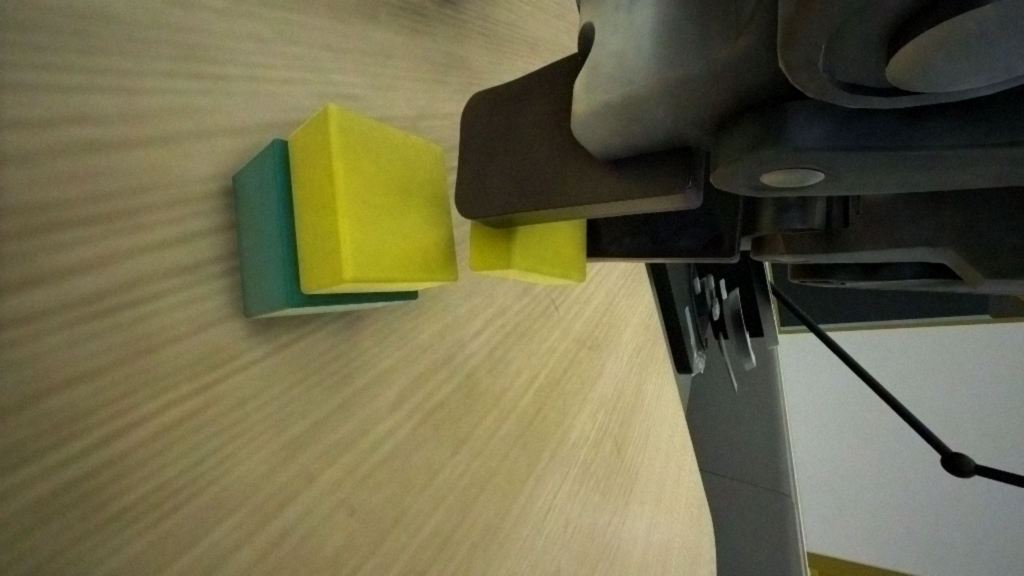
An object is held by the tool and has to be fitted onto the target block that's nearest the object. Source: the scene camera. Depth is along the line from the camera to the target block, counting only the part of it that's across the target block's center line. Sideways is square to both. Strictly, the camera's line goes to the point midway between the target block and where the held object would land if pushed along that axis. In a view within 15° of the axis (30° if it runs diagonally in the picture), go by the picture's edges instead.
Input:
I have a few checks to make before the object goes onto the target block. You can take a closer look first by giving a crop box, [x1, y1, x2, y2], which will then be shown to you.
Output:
[250, 10, 590, 350]
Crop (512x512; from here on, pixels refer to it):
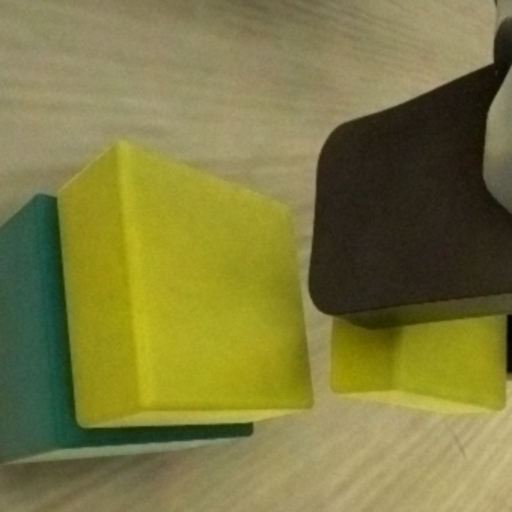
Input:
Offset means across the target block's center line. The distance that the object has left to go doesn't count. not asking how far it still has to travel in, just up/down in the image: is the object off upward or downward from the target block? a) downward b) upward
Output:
a
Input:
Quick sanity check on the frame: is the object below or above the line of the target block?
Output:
Below
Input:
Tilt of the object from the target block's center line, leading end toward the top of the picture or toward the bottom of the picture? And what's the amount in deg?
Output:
up, 5°
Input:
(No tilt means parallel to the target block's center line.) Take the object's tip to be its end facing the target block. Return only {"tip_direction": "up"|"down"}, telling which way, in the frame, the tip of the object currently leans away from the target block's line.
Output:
{"tip_direction": "up"}
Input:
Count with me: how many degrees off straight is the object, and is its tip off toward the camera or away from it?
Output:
3 degrees, away from the camera.
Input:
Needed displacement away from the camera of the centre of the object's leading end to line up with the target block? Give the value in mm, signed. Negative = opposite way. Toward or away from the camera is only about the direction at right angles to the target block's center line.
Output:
-15.4
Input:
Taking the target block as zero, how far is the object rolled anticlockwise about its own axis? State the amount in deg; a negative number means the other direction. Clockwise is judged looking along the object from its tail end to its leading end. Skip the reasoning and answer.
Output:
-6
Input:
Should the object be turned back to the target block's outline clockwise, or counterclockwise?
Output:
counterclockwise
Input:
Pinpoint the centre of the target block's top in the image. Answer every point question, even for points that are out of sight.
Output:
[231, 290]
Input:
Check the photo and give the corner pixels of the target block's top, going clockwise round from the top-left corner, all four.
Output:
[116, 132], [294, 204], [318, 409], [143, 410]
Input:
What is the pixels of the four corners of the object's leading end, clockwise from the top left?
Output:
[333, 141], [448, 222], [446, 414], [325, 394]
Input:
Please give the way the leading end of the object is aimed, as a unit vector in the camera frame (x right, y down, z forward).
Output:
[-0.80, 0.03, 0.60]
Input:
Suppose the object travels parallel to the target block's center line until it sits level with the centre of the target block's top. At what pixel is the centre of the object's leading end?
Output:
[323, 319]
